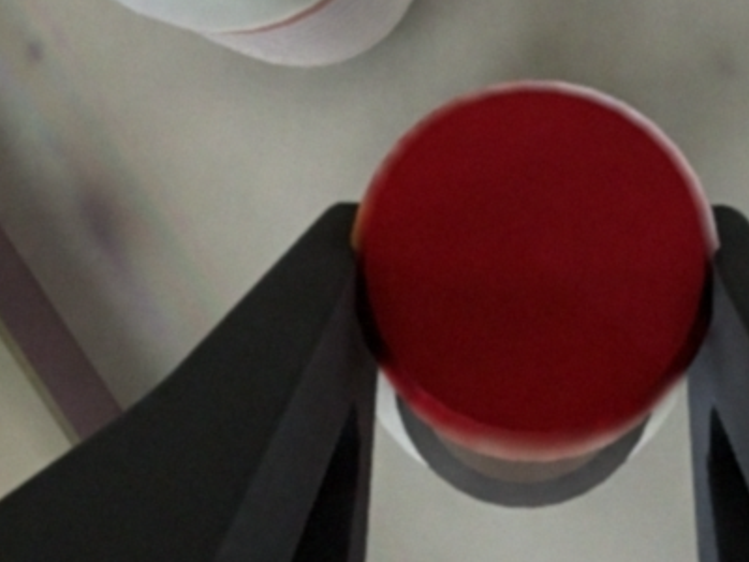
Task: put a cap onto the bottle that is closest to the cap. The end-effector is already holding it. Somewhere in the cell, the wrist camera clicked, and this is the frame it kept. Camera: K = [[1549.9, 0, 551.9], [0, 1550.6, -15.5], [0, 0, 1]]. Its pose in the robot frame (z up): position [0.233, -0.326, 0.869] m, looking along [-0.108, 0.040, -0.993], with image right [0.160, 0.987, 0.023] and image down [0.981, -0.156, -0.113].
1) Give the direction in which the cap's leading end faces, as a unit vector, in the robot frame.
[0.20, -0.03, -0.98]
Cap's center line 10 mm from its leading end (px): (534, 265)

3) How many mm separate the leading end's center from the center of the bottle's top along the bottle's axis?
Can't tell exactly when looking along the axis: about 0 to 14 mm. A look from the side would help.
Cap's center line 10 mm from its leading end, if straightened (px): (535, 295)

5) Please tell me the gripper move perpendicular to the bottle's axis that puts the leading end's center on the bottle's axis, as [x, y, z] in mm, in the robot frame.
[7.4, -1.7, 0.0]

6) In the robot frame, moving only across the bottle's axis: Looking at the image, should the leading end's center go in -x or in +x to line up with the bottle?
+x

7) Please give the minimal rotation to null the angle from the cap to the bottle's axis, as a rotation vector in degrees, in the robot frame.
[2, 12, 0]

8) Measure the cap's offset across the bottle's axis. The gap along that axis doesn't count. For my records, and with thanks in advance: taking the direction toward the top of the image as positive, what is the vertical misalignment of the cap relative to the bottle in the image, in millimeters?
+7.6 mm

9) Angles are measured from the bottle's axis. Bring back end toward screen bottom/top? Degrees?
Toward screen bottom, 11.8°

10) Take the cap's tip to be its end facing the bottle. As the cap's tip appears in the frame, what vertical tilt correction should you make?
Tip tilted up
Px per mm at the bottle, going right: 12.6

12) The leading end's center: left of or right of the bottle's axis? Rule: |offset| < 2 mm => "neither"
neither
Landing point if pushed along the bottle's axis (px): (532, 274)
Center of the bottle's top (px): (525, 371)
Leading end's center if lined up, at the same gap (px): (526, 389)

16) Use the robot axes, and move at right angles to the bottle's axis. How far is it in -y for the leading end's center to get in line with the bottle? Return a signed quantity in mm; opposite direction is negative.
+1.7
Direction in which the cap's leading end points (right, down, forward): [-0.02, 0.31, 0.95]
